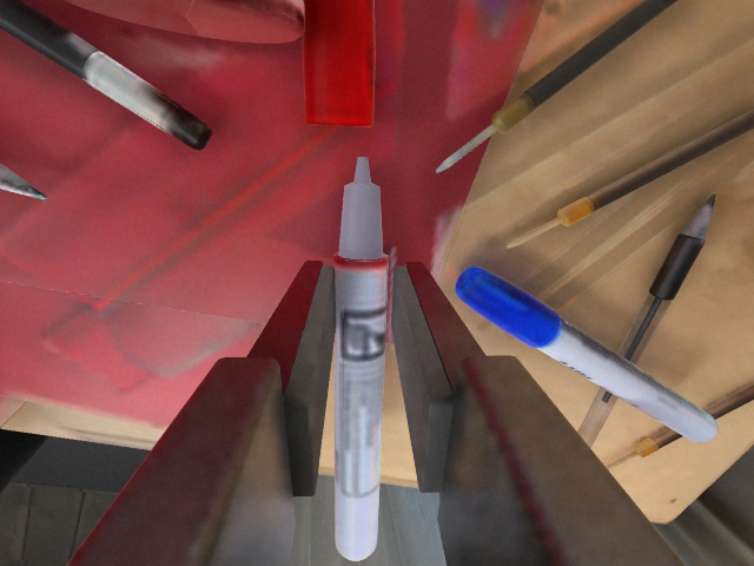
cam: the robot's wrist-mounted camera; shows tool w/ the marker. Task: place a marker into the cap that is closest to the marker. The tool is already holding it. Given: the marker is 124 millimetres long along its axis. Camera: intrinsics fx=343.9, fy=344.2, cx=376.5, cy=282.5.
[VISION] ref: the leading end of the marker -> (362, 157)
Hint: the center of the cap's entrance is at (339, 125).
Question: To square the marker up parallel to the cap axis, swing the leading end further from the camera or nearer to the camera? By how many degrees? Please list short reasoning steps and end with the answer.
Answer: Leading end at (362, 157)
50 mm back along its center line: (357, 344)
If it were straight, that would be at (357, 330)
The difference has a component of 15.6 px nearer to the camera
At about 1.92 px/mm, that's 15.6 / 1.92 = 8.1 mm
Its rear end leans asin(8.1 / 50) = 9° that way, so its leading end points further from the camera
Answer: 9° nearer
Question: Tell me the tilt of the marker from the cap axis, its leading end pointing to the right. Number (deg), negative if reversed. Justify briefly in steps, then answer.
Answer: Leading end at (362, 157)
50 mm back along its center line: (357, 344)
If it were straight, that would be at (357, 330)
The difference has a component of 0.3 px to the left
At about 3.39 px/mm, that's 0.3 / 3.39 = 0.1 mm
Its rear end leans asin(0.1 / 50) = 0° that way
Answer: 0
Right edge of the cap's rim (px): (368, 127)
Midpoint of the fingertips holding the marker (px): (363, 296)
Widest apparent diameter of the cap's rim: 58 px
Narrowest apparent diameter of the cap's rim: 1 px
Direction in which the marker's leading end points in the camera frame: [0.04, -0.96, -0.27]
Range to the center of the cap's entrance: 9.1 cm
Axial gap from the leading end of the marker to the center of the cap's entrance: 6.8 mm
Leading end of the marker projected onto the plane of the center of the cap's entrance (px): (363, 126)
